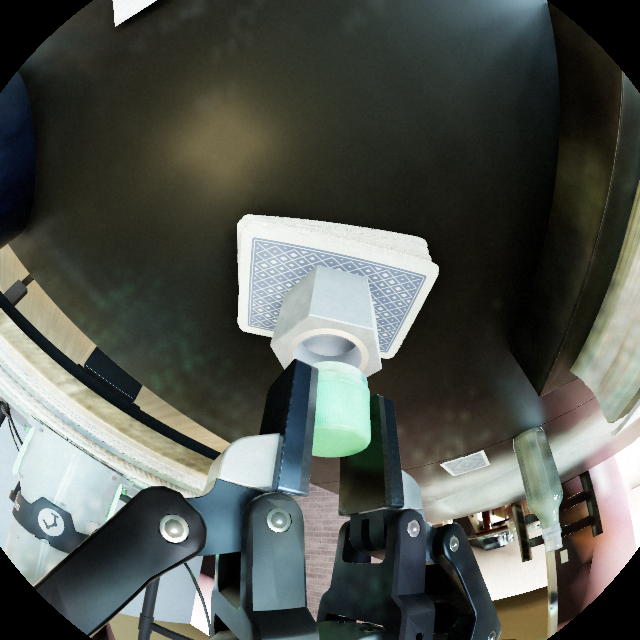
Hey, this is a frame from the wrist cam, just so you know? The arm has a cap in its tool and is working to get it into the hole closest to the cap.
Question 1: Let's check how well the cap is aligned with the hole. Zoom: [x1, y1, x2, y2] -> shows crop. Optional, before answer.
[230, 270, 420, 460]
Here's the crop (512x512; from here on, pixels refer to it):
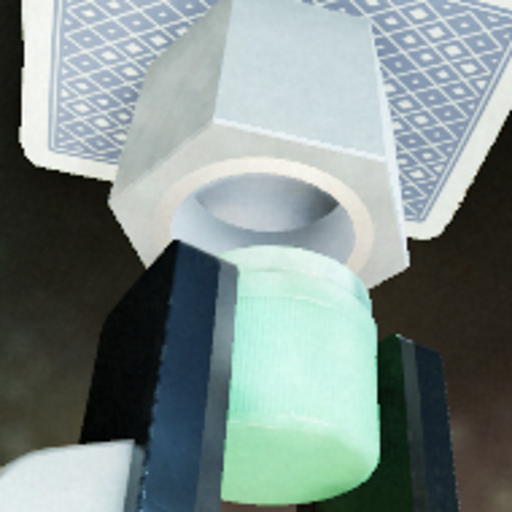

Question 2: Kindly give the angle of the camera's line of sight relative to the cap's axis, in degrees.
54

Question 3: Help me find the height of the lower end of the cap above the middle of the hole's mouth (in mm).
14.3

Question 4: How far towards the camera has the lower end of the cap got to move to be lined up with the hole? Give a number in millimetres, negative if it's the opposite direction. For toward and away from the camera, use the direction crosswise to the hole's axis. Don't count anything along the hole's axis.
-3.2

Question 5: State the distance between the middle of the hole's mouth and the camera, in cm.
10.5 cm

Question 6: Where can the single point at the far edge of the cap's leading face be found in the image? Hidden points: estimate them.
(268, 359)

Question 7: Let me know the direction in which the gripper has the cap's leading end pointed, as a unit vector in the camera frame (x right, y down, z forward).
[0.06, -0.65, 0.76]

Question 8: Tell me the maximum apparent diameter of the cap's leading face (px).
196

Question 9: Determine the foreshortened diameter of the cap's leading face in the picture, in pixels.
115

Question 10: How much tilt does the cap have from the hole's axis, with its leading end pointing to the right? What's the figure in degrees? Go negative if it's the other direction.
-1

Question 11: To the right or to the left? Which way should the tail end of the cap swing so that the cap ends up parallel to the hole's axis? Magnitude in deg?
1 degree left

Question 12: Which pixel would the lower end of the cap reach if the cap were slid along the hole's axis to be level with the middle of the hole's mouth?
(276, 225)

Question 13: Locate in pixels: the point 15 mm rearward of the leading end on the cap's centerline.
(267, 411)

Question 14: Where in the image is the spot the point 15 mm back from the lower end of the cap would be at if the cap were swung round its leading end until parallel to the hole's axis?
(265, 411)

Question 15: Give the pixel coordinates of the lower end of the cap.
(272, 308)

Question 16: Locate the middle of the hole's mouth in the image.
(262, 239)

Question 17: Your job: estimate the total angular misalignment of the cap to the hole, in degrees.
1
